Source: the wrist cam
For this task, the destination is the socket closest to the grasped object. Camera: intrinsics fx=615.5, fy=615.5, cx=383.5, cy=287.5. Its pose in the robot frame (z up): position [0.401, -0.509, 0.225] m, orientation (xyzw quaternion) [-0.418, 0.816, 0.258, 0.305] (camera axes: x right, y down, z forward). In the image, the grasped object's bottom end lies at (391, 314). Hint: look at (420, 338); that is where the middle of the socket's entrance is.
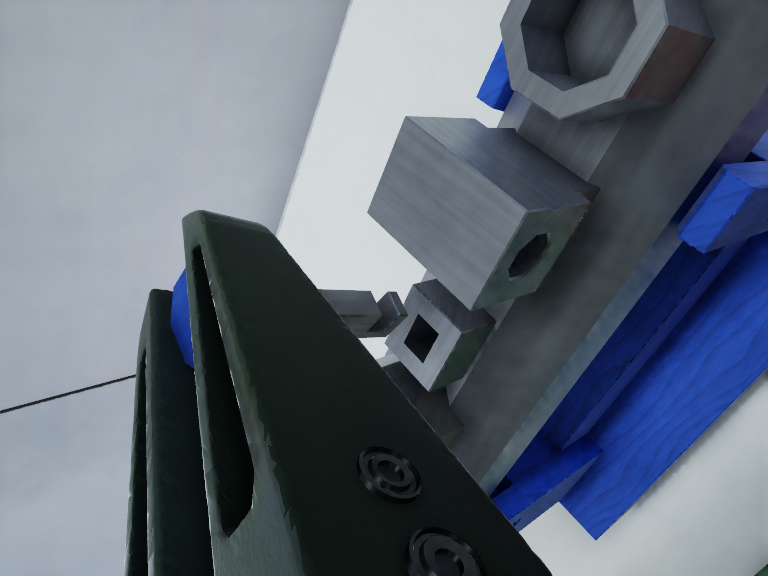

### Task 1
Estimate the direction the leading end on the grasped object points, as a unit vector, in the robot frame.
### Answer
[-0.17, 0.09, -0.98]

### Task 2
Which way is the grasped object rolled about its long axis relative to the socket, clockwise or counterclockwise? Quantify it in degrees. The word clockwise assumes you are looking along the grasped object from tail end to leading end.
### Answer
clockwise, 15 deg

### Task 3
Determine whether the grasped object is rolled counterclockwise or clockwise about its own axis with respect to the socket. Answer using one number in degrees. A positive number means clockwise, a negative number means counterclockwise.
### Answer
15

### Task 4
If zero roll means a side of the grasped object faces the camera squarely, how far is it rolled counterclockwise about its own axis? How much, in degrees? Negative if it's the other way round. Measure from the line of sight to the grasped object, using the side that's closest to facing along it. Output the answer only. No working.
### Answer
34

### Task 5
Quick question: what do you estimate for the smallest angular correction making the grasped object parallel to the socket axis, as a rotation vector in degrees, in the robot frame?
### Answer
[-5, -10, 0]

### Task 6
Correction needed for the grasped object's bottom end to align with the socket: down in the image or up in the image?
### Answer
down

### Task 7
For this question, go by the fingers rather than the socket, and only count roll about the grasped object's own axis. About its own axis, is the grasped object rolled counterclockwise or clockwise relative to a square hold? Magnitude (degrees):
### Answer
clockwise, 10 deg

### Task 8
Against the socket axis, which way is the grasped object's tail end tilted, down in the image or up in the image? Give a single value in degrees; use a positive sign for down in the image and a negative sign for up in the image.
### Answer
-11

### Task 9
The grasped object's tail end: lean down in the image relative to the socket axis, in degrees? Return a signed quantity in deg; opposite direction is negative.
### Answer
-11

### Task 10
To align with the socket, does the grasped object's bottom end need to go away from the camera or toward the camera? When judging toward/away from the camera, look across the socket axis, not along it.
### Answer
away

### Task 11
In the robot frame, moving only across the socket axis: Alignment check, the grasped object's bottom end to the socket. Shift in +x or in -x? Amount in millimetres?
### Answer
-x, 5.2 mm

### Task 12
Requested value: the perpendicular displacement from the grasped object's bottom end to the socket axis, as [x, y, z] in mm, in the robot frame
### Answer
[-5.2, 5.3, 0.0]

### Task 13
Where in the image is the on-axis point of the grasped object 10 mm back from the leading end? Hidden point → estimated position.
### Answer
(353, 314)

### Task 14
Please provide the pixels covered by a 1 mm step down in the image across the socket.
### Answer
4.7

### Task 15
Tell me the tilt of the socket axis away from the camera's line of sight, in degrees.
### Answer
45 deg

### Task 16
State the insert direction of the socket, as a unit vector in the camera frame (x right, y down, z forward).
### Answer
[0.71, -0.17, 0.68]

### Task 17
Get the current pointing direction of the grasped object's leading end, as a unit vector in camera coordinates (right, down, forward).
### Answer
[0.73, 0.03, 0.68]

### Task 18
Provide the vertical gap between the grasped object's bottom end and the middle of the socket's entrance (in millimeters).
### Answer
9.4 mm

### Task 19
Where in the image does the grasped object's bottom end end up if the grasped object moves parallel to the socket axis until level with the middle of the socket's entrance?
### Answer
(423, 305)

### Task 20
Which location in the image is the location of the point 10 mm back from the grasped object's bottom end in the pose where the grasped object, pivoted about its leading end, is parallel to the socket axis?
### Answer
(354, 324)
